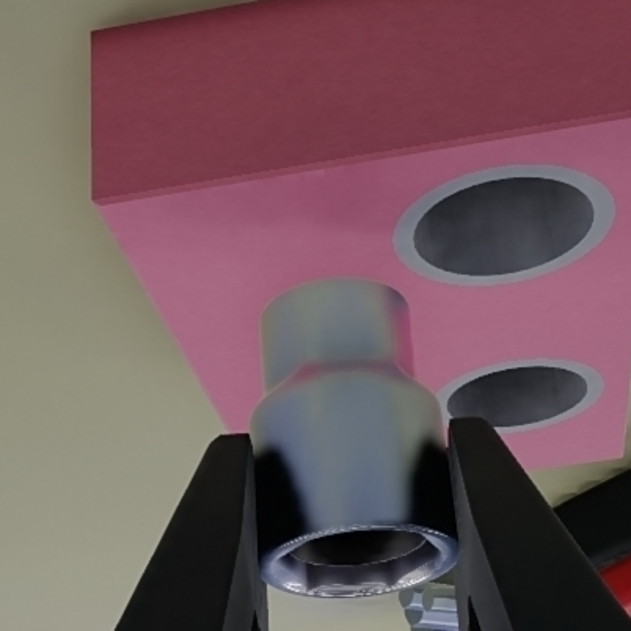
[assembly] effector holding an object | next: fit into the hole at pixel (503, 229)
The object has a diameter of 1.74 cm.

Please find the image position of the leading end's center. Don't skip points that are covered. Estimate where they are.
(334, 317)
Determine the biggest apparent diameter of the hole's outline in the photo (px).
183
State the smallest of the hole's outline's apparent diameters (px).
94
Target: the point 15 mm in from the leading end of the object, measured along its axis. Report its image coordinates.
(349, 461)
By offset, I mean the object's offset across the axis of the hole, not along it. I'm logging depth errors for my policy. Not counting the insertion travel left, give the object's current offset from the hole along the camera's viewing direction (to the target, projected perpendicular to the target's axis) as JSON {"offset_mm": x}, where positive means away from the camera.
{"offset_mm": -5.6}
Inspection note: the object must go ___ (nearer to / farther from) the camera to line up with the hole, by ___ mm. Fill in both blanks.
Farther from, 5.6 mm
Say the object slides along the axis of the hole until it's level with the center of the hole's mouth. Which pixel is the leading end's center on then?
(325, 224)
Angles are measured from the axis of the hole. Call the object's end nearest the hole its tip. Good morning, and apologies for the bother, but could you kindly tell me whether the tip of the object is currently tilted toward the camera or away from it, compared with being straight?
Away
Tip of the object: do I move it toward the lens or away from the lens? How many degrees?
Toward the lens, 2°
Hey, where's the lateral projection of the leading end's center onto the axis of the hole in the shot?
(518, 320)
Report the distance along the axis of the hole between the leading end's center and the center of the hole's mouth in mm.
10.4 mm
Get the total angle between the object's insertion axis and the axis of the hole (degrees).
2
